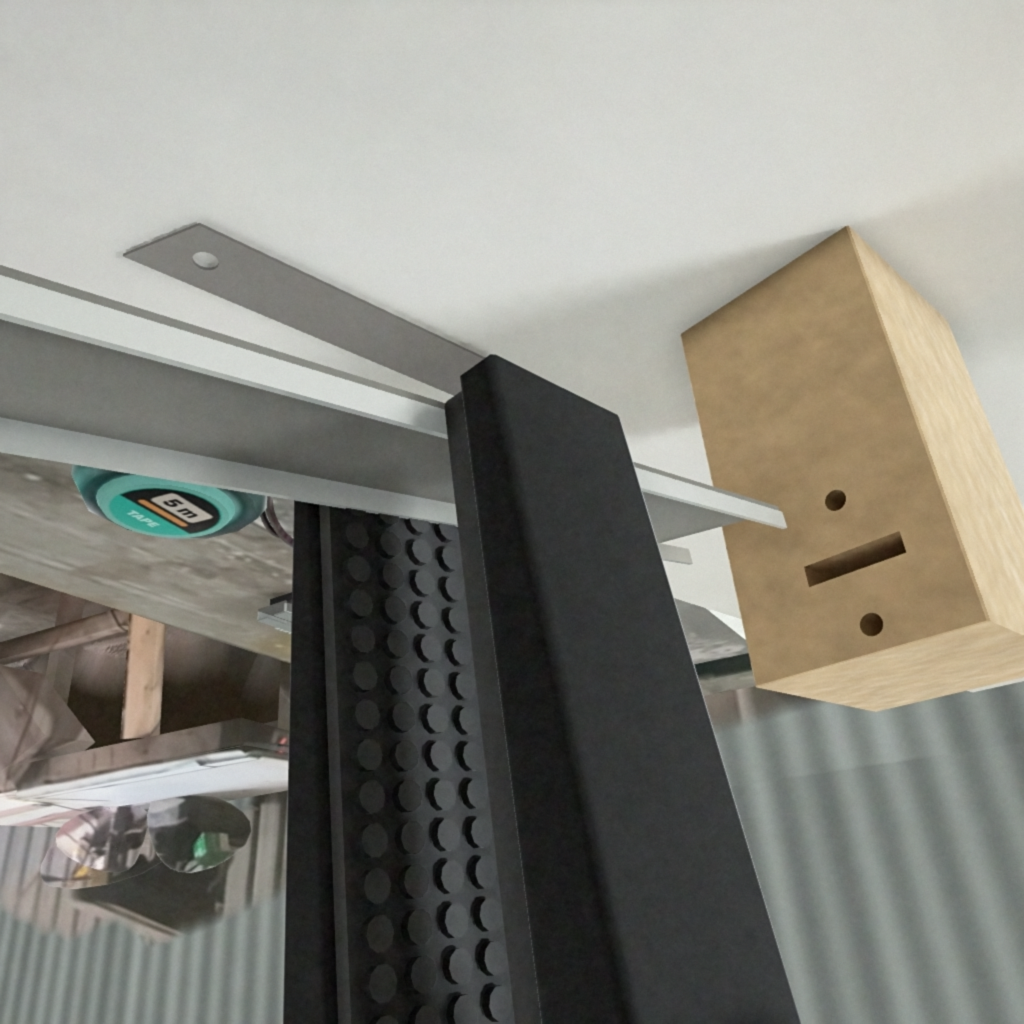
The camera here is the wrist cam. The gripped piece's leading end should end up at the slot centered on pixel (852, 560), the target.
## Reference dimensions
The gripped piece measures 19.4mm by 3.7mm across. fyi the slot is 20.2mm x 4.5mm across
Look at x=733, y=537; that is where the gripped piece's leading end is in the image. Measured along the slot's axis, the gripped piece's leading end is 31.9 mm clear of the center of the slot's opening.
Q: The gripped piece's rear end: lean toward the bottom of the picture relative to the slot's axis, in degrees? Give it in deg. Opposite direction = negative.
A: 4
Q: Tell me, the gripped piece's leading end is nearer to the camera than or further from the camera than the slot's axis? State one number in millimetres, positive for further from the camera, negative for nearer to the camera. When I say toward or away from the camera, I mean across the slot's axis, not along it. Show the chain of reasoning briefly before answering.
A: Leading end at x=733, y=537, slot at x=852, y=560
Gap along the axis ≈ 31.9 mm
Pushed straight in, it lands at x=824, y=573
Its miss has a component of 19.7 px further from the camera
Scale that way ≈ 4.71 px/mm
Offset = 19.7 / 4.71 = 4.2 mm
Answer: 4.2
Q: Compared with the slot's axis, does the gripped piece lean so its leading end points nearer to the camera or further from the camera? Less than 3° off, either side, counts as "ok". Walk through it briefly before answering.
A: Leading end at x=733, y=537
50 mm back along its center line: x=551, y=495
If it were straight, that would be at x=525, y=454
The difference has a component of 35.6 px nearer to the camera
At about 4.71 px/mm, that's 35.6 / 4.71 = 7.6 mm
Its rear end leans asin(7.6 / 50) = 9° that way, so its leading end points further from the camera
Answer: further
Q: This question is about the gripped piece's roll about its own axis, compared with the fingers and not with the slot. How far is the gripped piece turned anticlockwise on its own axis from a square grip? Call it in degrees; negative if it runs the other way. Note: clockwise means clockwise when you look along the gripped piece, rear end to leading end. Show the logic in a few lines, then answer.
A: Across its leading end, its midline runs from x=730, y=527 to x=736, y=547
Square in the fingers, that would run from x=730, y=527 to x=736, y=546
So it's rolled about 1° clockwise
Answer: -1
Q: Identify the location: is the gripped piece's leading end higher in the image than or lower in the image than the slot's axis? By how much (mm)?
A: 4.6 mm lower
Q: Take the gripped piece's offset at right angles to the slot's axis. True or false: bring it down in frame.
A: False
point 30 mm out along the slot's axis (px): x=769, y=523
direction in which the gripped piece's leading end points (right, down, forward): [0.68, 0.13, 0.72]
